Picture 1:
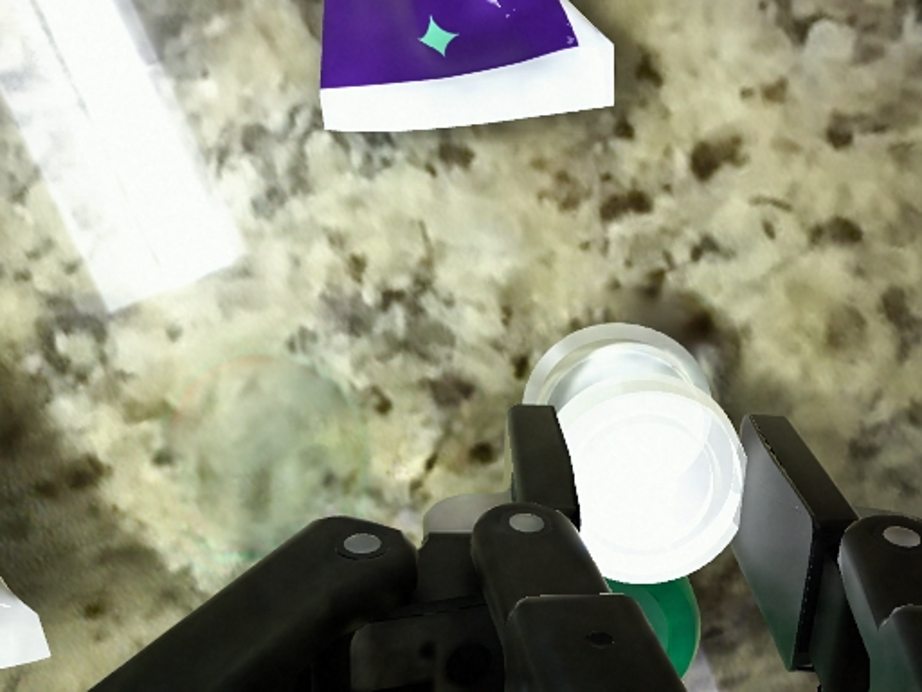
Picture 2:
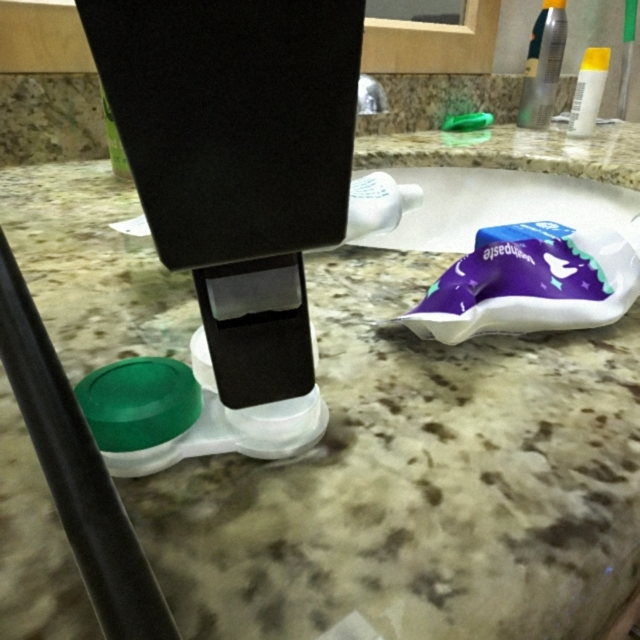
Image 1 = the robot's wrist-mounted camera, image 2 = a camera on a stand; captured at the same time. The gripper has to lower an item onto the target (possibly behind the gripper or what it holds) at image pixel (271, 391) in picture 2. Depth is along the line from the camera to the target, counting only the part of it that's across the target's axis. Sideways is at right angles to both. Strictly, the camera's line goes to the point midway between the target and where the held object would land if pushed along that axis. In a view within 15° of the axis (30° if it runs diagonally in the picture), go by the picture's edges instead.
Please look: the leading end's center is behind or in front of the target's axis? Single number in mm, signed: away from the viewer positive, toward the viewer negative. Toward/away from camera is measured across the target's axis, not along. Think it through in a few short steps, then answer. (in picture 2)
Picture 2: leading end at [256, 360], target at [271, 391]
Picture 1: leading end at [638, 470], target at [621, 425]
Let g be the gap along the axis, d the offset away from picture 2's camera, and s the offset to the right in picture 2
s ≈ -3.7 mm
In picture 2 it looks 7.9 mm out along the axis: 0.84 g + 0.55 d + 0.01 s = 7.9
In picture 1 it looks 0.1 mm across the axis (right is positive): -0.86 d + 0.5 s = 0.1
Solving: g = 10.9 mm, d = -2.3 mm
=> -2.3
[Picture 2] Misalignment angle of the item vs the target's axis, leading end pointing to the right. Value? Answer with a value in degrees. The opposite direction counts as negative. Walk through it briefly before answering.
Leading end at [256, 360]
10 mm back along its center line: [252, 326]
If it were straight, that would be at [254, 325]
The difference has a component of 2.5 px to the left
At about 4.05 px/mm, that's 2.5 / 4.05 = 0.6 mm
Its rear end leans asin(0.6 / 10) = 3° that way, so its leading end points to the right
=> 3
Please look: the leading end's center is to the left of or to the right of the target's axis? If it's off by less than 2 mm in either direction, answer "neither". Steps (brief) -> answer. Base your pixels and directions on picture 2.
Leading end at [256, 360], target at [271, 391]
Gap along the axis ≈ 11.0 mm
Pushed straight on, it lands at [257, 396]
Its miss has a component of 14.0 px to the left
Scale that way ≈ 3.75 px/mm
Offset = 14.0 / 3.75 = 3.7 mm
=> left
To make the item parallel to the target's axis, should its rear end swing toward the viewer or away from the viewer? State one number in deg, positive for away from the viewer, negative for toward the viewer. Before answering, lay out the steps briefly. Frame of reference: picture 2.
If it were straight, the item would be seen about 60° from end-on
It's seen about 58° from end-on
Its rear end leans 60 - 58 = 2° toward the viewer, so its leading end points away from the viewer
=> 2
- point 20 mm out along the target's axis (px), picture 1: [636, 464]
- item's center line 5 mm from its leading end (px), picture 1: [643, 483]
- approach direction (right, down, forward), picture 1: [0.04, -0.22, 0.98]
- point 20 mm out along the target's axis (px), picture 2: [269, 324]
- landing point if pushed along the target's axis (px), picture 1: [630, 449]
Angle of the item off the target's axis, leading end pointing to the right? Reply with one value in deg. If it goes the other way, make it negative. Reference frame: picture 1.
0
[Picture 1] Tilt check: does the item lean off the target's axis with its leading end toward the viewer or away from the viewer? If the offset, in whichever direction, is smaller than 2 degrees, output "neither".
toward
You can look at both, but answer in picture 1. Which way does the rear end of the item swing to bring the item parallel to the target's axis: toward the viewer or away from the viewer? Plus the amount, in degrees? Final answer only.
4 degrees toward
